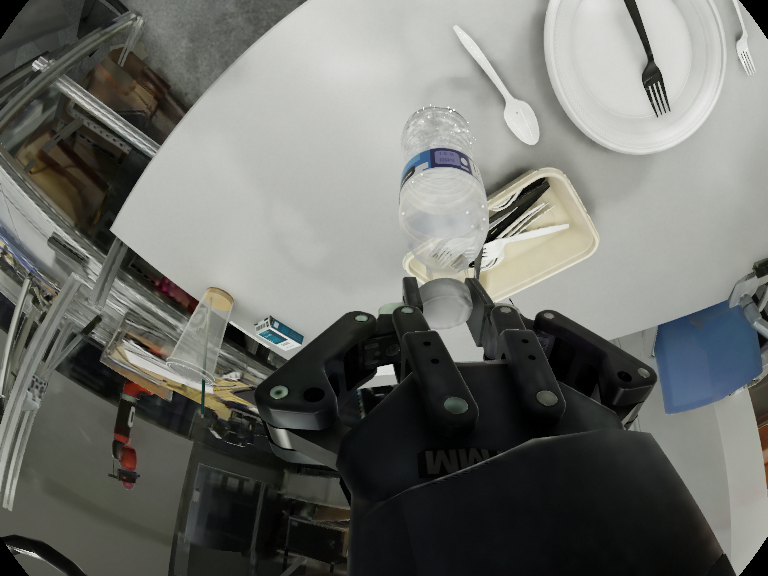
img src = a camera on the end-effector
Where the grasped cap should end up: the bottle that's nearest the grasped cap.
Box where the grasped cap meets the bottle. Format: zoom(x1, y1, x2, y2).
zoom(370, 230, 480, 340)
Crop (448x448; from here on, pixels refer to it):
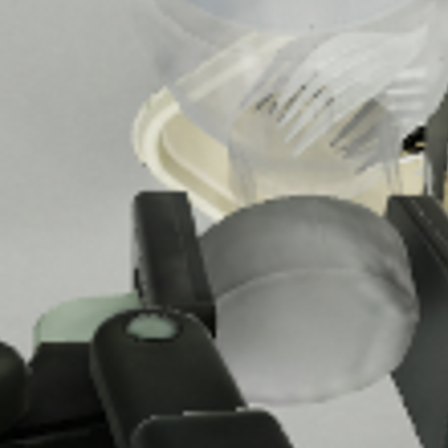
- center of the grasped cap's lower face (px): x=292, y=268
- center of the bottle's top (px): x=316, y=194
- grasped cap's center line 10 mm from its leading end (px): x=301, y=331
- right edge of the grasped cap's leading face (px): x=405, y=255
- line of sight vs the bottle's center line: 50 degrees
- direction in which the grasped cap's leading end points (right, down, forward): [0.00, -0.76, 0.65]
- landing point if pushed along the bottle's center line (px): x=290, y=182
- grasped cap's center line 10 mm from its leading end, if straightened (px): x=294, y=333
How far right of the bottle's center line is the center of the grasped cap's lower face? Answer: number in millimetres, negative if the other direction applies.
-3.6
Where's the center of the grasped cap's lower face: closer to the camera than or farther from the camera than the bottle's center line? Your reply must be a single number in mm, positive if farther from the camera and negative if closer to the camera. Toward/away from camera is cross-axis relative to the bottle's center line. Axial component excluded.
-2.9
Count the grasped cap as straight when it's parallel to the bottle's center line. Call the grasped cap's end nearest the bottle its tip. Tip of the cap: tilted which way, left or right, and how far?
6° to the left
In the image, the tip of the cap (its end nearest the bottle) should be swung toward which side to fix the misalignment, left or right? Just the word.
right
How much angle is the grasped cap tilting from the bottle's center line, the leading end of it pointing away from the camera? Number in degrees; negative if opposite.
2
